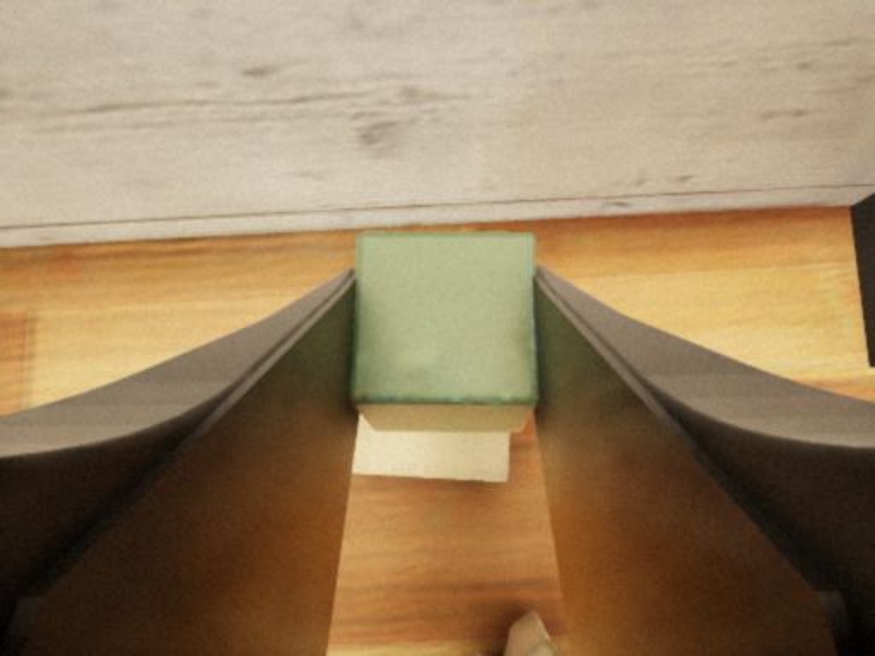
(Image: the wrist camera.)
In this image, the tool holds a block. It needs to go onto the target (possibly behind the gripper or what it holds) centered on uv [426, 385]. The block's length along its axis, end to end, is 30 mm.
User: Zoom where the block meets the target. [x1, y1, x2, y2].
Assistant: [250, 240, 650, 640]
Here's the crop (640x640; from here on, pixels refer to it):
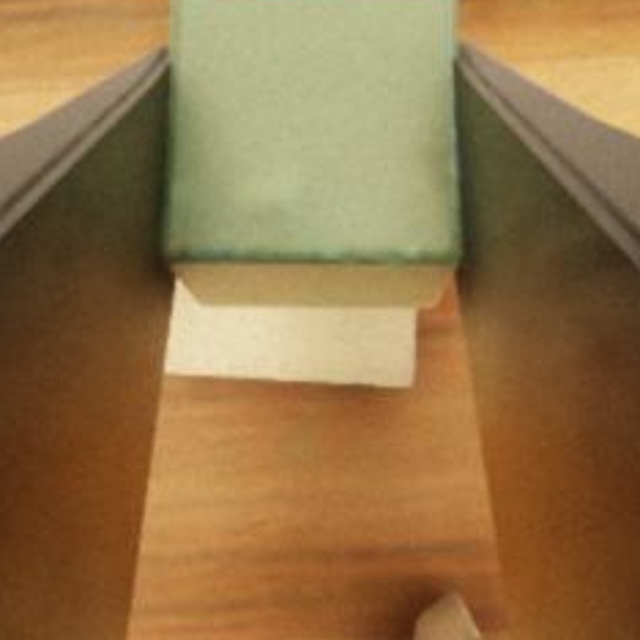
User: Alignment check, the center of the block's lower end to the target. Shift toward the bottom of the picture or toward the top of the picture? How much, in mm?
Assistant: 2.4 mm down
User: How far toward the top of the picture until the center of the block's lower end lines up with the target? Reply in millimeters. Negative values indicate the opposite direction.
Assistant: -2.4
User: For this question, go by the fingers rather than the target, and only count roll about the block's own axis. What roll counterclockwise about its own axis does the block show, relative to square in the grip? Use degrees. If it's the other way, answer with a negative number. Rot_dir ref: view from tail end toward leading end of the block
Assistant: -1
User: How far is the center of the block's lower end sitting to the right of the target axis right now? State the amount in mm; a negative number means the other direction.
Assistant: +5.4
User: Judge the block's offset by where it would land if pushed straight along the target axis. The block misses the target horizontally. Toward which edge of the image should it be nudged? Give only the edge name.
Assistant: left
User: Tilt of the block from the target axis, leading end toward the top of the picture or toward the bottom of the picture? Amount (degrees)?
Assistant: 7° down
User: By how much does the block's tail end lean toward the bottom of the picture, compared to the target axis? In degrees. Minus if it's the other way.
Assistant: -7
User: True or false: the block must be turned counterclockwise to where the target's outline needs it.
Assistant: False
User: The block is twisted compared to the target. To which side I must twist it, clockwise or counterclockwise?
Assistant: Clockwise
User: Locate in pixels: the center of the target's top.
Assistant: (284, 234)
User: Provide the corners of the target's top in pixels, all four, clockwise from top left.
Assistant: (157, 89), (425, 100), (417, 386), (136, 372)
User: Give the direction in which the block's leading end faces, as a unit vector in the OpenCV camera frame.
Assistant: [0.03, 0.29, 0.96]
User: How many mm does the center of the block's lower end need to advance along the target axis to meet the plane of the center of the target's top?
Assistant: Can't tell exactly from nearly end-on: probably 28 to 45 mm. A side view would settle it.
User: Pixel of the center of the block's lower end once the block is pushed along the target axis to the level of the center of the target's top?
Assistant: (319, 218)
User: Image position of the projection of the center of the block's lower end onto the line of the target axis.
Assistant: (274, 211)
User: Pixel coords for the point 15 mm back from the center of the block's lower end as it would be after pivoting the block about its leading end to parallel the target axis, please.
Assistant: (317, 175)
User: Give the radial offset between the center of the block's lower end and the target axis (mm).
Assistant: 5.9
